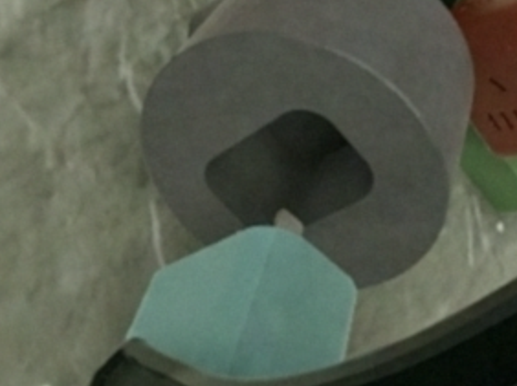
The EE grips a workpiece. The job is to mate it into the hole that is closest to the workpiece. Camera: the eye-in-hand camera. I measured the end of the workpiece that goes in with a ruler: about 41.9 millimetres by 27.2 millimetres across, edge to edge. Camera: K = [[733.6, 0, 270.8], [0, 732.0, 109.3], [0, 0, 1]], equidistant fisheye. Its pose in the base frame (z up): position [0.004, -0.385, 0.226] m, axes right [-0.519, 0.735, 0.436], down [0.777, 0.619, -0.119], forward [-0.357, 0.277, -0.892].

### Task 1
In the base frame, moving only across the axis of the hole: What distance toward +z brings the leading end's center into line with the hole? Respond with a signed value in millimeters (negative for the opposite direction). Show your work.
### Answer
Move to the right ≈ -2.1 mm, along [-0.08, 0.92, 0.39]
Move away from the viewer ≈ 11.6 mm, along [0.49, 0.38, -0.79]
z: -2.1 × 0.39 + 11.6 × -0.79 = -10.0 mm
Final answer: -10.0
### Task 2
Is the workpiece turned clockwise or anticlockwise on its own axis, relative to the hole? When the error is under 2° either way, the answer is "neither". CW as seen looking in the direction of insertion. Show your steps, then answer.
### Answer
Across its leading end, its midline runs from (260, 217) to (280, 234)
Matched to the hole, that would run from (260, 217) to (281, 234)
So it's rolled about 1° clockwise
Final answer: neither
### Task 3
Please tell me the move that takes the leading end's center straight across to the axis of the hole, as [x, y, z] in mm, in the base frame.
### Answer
[5.8, 2.5, -9.9]
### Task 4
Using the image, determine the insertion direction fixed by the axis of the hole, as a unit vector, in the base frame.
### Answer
[-0.87, 0.13, -0.48]
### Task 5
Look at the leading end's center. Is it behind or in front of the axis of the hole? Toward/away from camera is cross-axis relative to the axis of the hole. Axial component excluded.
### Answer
in front
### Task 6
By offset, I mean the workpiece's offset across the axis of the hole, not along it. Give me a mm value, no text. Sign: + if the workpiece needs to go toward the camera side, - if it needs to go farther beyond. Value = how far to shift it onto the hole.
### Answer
-11.6
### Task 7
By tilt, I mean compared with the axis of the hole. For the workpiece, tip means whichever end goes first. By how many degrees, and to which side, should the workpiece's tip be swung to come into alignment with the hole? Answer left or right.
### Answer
7 degrees, right
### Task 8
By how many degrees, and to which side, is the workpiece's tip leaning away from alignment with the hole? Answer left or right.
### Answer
7 degrees, left
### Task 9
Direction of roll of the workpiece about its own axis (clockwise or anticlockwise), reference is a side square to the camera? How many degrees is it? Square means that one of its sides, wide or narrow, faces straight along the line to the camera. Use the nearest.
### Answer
clockwise, 33°
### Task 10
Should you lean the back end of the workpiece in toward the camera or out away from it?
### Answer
toward
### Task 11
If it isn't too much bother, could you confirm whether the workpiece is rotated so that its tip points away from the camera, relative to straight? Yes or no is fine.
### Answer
No
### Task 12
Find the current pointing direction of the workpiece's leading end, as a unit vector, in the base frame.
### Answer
[-0.89, -0.02, -0.46]
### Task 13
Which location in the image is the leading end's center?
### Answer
(270, 226)
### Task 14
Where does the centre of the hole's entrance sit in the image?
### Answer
(285, 179)
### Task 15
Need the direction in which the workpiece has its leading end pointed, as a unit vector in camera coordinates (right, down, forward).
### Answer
[0.24, -0.64, 0.73]
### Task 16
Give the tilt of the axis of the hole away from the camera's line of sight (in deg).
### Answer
44°
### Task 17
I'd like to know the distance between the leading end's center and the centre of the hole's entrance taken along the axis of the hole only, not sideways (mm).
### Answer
27.1 mm
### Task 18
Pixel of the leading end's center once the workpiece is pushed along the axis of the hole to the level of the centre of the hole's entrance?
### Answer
(309, 151)
